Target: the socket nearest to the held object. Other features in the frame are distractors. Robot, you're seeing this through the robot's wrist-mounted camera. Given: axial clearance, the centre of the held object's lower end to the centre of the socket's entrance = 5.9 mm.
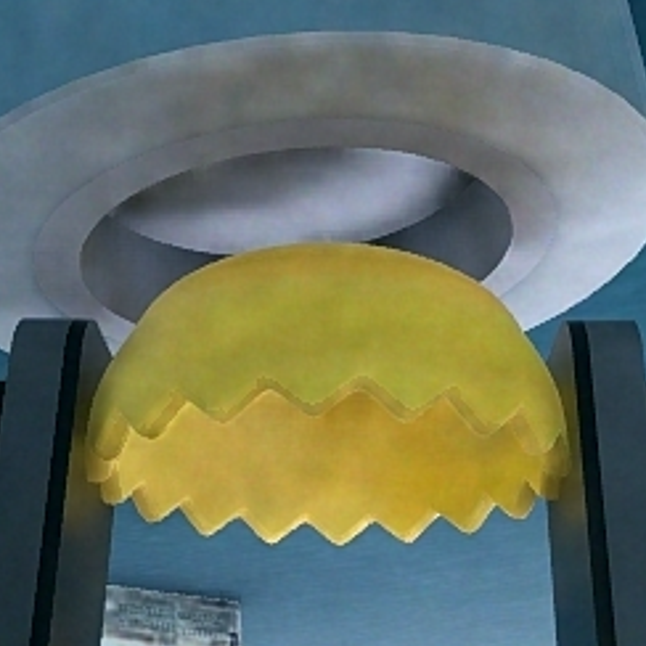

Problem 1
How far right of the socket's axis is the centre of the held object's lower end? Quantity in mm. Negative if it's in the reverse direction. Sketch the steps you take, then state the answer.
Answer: Leading end at (330, 298), socket at (300, 261)
Gap along the axis ≈ 5.9 mm
Pushed straight in, it lands at (324, 247)
Its miss has a component of 26.2 px right
Scale that way ≈ 9.32 px/mm
Offset = 26.2 / 9.32 = 2.8 mm
Final answer: 2.8
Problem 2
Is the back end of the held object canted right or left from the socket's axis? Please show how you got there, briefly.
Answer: Leading end at (330, 298)
20 mm back along its center line: (328, 484)
If it were straight, that would be at (352, 483)
The difference has a component of 23.4 px left
At about 10.23 px/mm, that's 23.4 / 10.23 = 2.3 mm
Its back end leans asin(2.3 / 20) = 7° that way, so its leading end points right
Final answer: left
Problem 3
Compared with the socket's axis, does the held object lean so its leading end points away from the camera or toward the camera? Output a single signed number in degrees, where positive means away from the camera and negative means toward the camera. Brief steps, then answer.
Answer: If it were straight, the held object would be seen about 66° from end-on
It's seen about 66° from end-on
Its back end leans 66 - 66 = 0°
Final answer: 0
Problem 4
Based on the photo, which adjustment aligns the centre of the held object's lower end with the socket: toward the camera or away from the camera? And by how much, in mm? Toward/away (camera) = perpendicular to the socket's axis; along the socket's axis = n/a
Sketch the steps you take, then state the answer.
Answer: Leading end at (330, 298), socket at (300, 261)
Gap along the axis ≈ 5.9 mm
Pushed straight in, it lands at (324, 247)
Its miss has a component of 10.4 px toward the camera
Scale that way ≈ 4.12 px/mm
Offset = 10.4 / 4.12 = 2.5 mm
Final answer: away, 2.5 mm
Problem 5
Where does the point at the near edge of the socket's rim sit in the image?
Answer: (285, 149)
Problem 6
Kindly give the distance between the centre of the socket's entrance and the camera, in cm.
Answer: 13.5 cm
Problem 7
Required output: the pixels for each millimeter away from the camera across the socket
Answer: 4.1
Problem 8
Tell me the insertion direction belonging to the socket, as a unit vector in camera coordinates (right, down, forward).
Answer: [-0.12, -0.90, 0.42]
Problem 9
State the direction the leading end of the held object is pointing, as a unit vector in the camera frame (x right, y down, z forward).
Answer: [0.00, -0.91, 0.42]
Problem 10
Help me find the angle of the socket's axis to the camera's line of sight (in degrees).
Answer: 64 degrees
